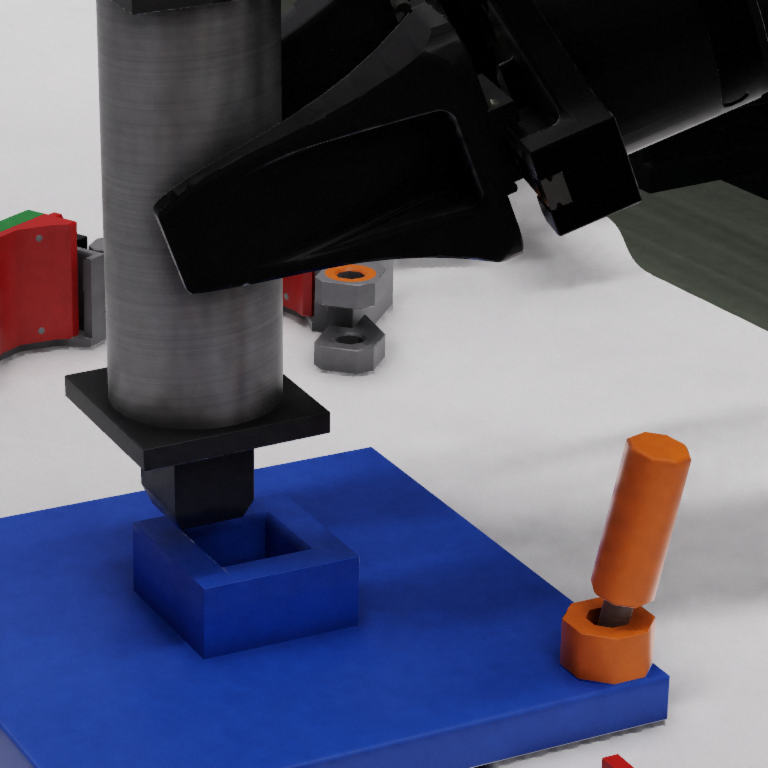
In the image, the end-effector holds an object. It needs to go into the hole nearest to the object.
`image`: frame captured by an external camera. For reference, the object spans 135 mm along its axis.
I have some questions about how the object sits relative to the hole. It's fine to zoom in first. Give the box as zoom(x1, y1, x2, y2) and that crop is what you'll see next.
zoom(50, 240, 460, 650)
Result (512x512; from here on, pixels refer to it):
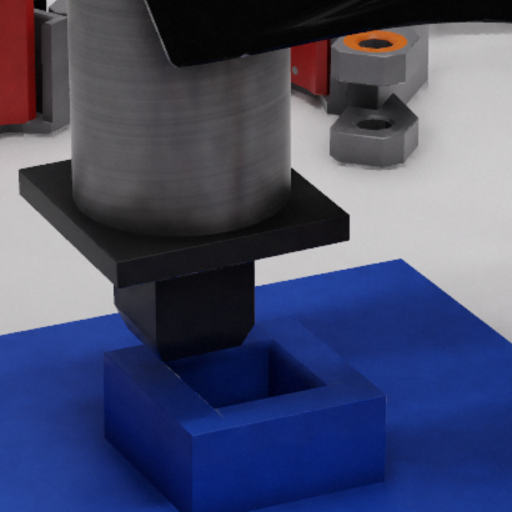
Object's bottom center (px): (184, 337)
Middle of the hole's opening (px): (243, 372)
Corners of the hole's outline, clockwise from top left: (163, 361), (270, 339), (324, 384), (215, 407)
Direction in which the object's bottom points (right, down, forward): [-0.01, 0.92, 0.40]
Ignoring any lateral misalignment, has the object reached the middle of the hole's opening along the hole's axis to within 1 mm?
No
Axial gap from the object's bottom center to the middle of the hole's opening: 7.6 mm
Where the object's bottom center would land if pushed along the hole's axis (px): (184, 374)
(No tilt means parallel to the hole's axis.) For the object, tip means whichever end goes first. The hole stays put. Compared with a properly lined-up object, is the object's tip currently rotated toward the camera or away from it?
The tip is rotated 1.6° away from the camera.
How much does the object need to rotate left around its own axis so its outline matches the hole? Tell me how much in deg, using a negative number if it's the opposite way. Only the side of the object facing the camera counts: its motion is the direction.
-0.9
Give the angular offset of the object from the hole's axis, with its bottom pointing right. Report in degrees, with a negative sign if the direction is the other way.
0.8
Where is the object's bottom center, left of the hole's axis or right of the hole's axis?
Left
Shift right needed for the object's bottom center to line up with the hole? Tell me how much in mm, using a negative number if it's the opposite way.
11.0
